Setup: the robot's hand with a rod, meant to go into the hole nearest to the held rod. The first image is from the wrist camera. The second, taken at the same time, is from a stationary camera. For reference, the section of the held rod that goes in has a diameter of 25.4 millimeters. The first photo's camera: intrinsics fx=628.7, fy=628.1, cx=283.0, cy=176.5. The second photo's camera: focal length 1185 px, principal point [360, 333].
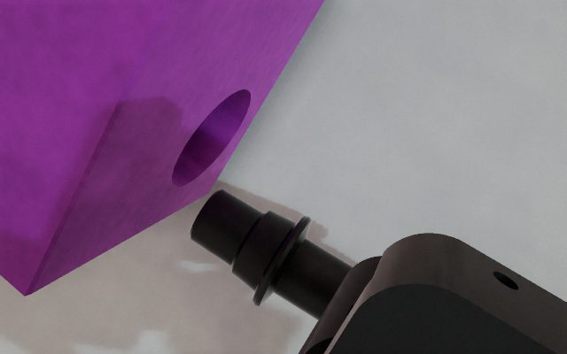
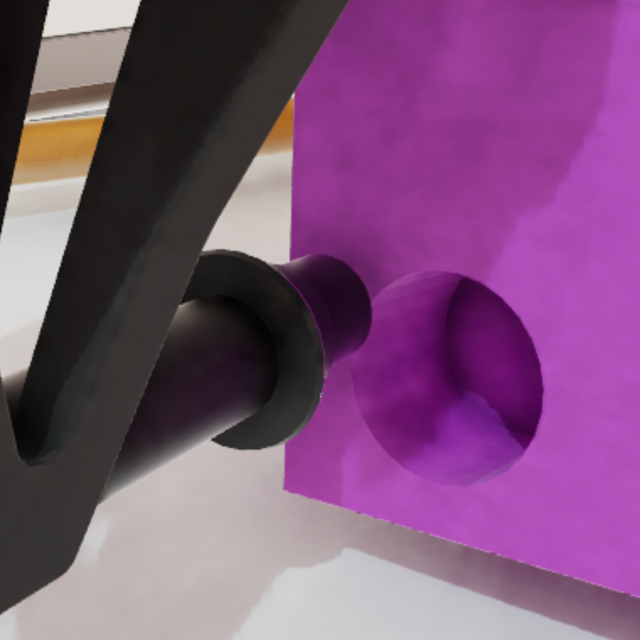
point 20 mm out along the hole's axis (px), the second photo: [364, 413]
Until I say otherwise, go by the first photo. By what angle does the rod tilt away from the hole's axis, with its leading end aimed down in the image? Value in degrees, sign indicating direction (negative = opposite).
+7
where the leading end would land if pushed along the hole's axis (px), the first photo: [170, 185]
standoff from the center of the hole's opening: 11.6 mm
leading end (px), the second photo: [326, 306]
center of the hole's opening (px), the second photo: [442, 379]
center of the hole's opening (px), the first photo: [212, 138]
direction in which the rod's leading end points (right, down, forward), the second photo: [0.47, -0.26, 0.84]
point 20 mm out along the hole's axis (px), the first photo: [272, 185]
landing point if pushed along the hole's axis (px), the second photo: [372, 293]
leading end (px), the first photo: [205, 213]
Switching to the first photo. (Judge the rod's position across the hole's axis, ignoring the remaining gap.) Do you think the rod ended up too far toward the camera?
Yes
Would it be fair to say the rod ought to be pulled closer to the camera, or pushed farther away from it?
pushed
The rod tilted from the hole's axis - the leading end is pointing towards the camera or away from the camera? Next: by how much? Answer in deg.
towards, 1 degree
